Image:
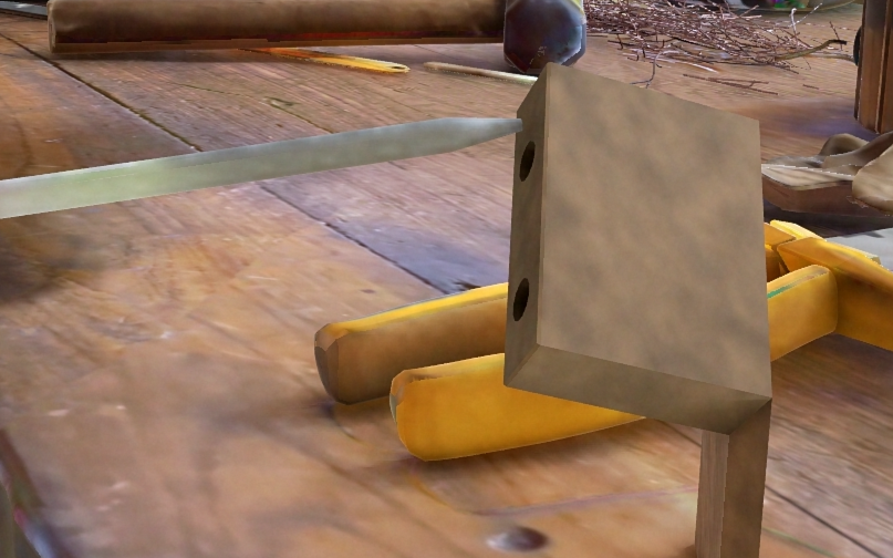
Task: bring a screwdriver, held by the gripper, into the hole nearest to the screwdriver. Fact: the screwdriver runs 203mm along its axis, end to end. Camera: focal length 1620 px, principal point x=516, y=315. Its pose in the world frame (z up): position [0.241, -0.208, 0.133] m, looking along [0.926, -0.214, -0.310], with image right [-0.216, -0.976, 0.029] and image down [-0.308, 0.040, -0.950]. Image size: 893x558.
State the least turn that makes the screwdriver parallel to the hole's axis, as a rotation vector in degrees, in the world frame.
[22, 1, -2]

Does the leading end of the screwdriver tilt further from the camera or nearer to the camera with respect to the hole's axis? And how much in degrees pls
0.8 degrees nearer

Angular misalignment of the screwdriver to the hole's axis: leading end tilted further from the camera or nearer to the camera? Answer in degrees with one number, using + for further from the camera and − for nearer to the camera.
-0.8

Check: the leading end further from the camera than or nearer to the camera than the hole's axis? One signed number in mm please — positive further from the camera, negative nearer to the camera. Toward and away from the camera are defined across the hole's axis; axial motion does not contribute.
0

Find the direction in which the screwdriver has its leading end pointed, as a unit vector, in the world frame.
[0.04, -0.99, 0.11]

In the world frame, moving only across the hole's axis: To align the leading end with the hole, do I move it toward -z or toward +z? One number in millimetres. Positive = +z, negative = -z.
-5

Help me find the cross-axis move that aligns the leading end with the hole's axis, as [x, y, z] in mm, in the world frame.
[-0.6, 1.4, -5.0]

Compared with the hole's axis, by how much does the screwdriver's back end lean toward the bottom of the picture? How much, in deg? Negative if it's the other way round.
22.0

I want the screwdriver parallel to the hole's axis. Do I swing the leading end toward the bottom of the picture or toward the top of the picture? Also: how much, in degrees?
22.0 degrees down

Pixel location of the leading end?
x=521, y=124

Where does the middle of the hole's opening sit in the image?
x=527, y=160

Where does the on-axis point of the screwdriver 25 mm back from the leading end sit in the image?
x=365, y=146

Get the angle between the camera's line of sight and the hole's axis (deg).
74.1

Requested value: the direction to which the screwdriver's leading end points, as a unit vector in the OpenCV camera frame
[0.96, -0.16, 0.22]

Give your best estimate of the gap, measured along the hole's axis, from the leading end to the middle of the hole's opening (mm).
2

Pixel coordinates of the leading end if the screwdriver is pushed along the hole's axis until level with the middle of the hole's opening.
x=536, y=128

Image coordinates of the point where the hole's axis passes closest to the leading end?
x=512, y=157
